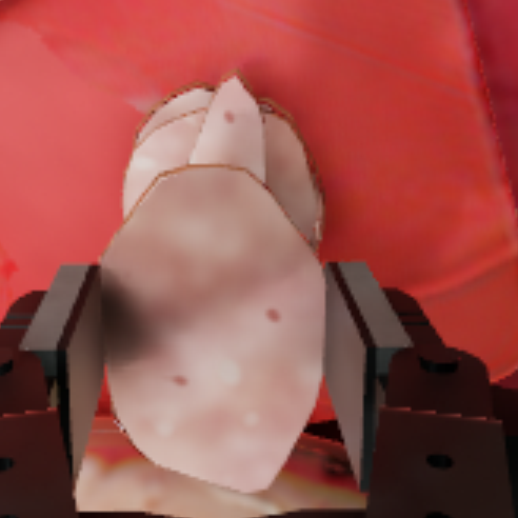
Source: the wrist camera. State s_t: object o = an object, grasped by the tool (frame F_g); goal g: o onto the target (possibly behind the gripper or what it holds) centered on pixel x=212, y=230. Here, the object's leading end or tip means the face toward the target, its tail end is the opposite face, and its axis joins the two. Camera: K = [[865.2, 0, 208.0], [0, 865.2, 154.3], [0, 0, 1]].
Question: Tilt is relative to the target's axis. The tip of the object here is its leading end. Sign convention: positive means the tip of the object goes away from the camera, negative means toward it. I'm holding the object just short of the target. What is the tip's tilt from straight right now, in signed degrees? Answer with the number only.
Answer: 9
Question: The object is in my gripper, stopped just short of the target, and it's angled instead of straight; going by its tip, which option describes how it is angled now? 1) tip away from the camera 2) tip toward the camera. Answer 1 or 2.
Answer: 1
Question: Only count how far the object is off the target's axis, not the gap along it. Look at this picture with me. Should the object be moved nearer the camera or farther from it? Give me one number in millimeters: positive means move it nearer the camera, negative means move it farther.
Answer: -1.4 mm
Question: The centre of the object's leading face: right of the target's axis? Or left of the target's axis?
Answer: right
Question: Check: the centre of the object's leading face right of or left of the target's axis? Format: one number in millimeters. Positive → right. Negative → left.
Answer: 3.9
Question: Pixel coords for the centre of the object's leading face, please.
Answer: [211, 331]
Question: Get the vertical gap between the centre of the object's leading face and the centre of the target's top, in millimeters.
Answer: 40.1
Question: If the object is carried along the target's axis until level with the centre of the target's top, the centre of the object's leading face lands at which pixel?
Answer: [231, 228]
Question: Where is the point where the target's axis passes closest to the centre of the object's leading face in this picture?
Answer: [189, 333]
